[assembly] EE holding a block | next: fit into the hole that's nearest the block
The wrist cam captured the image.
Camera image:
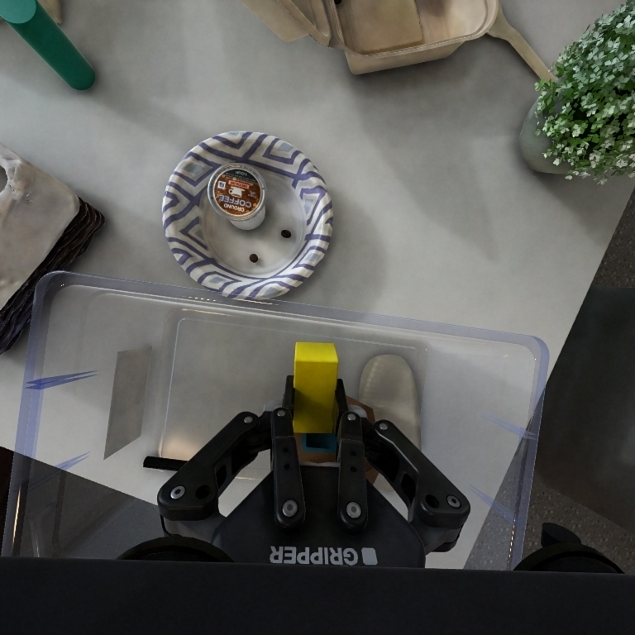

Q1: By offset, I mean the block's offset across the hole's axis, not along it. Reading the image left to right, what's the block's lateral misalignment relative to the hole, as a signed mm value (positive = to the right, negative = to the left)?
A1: -14 mm
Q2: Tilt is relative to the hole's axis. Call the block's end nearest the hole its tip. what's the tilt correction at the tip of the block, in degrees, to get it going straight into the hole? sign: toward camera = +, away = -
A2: -12°
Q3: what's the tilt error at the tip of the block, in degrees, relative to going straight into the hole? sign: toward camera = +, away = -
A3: +12°
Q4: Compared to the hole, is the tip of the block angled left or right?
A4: Right.
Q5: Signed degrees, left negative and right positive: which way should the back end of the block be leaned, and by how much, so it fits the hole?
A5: +7°
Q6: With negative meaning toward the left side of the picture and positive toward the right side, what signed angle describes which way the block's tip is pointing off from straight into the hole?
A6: +7°
